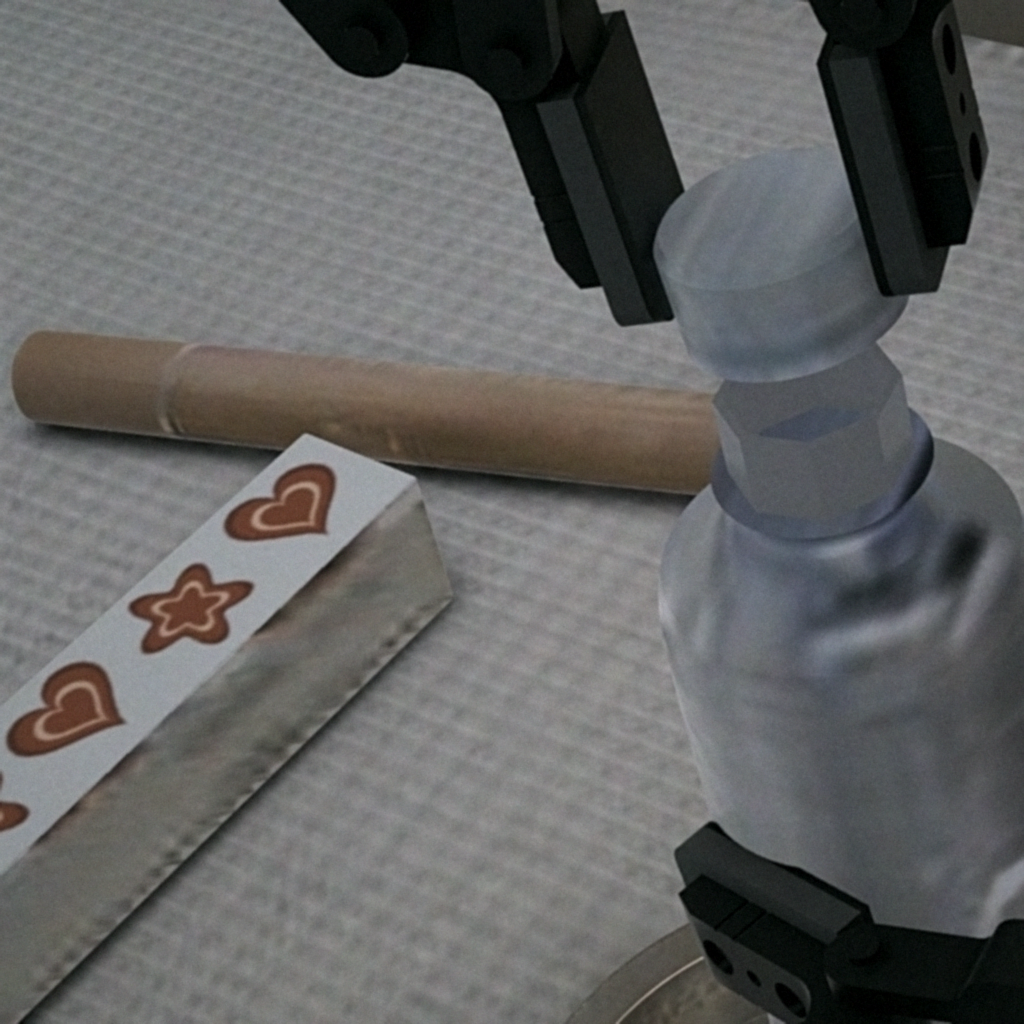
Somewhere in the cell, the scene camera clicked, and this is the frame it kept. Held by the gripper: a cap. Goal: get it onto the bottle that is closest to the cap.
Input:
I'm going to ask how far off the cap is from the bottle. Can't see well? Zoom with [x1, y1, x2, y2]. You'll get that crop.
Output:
[650, 130, 1010, 490]
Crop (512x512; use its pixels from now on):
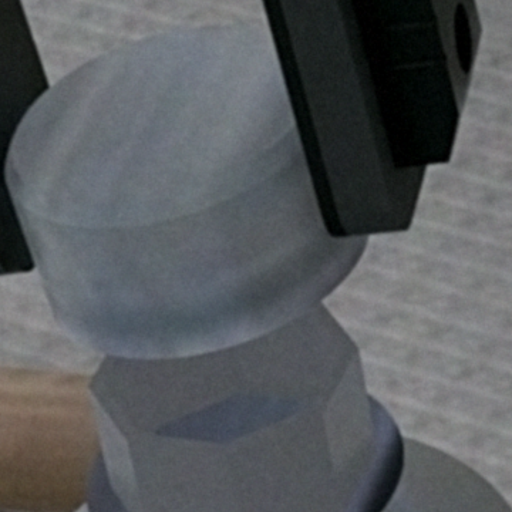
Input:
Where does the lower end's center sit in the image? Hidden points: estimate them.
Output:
(208, 258)
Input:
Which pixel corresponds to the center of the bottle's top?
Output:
(222, 366)
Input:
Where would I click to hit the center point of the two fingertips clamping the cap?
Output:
(181, 148)
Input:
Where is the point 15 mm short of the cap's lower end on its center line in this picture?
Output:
(166, 127)
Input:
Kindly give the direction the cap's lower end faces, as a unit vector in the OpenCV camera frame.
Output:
[0.31, 0.77, 0.56]
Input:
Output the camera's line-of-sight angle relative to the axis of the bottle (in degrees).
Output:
51 deg
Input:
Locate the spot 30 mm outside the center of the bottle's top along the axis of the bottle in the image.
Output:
(171, 114)
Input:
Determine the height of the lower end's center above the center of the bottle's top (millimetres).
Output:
11.2 mm
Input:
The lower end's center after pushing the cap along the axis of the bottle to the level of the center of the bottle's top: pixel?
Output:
(227, 349)
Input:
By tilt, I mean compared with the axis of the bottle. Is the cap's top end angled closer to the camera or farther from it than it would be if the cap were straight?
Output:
It's angled farther from the camera.
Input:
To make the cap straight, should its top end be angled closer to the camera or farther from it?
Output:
It should be angled closer to the camera.
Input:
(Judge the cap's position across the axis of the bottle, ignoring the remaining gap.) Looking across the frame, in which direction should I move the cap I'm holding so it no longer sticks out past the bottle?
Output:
To the left.
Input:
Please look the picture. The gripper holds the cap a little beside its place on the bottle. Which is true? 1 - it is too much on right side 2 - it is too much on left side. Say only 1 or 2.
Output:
1
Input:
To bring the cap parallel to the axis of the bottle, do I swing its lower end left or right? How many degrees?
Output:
Left, 5 deg
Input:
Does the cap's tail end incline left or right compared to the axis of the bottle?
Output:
Left
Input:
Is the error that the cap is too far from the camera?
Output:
Yes
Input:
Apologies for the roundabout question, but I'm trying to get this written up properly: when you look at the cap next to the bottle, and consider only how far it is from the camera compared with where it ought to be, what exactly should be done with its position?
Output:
Move it closer to the camera
